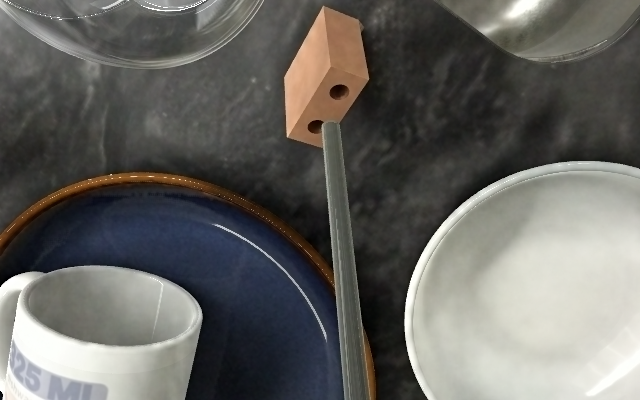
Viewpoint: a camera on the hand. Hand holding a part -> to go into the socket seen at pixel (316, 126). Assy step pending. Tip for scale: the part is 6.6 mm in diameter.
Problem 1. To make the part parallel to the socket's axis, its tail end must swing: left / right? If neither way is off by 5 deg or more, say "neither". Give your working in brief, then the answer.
Leading end at (330, 126)
50 mm back along its center line: (341, 240)
If it were straight, that would be at (343, 239)
The difference has a component of 1.3 px left
At about 3.24 px/mm, that's 1.3 / 3.24 = 0.4 mm
Its tail end leans asin(0.4 / 50) = 0° that way
=> neither
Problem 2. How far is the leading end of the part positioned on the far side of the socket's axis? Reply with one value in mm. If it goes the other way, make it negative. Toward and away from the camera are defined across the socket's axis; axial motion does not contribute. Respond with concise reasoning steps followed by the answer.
Leading end at (330, 126), socket at (316, 126)
Gap along the axis ≈ 8.6 mm
Pushed straight in, it lands at (328, 110)
Its miss has a component of 15.2 px to the near side
Scale that way ≈ 1.96 px/mm
Offset = 15.2 / 1.96 = 7.8 mm
=> -7.8
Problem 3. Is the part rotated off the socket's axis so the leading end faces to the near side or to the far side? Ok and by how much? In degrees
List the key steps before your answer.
If it were straight, the part would be seen about 44° from end-on
It's seen about 44° from end-on
Its tail end leans 44 - 44 = 0°
=> 0 deg
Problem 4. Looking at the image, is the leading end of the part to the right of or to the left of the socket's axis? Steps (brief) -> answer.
Leading end at (330, 126), socket at (316, 126)
Gap along the axis ≈ 8.6 mm
Pushed straight in, it lands at (328, 110)
Its miss has a component of 13.5 px right
Scale that way ≈ 2.66 px/mm
Offset = 13.5 / 2.66 = 5.1 mm
=> Right
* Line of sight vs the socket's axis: 44 deg
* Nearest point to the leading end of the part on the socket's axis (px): (318, 143)
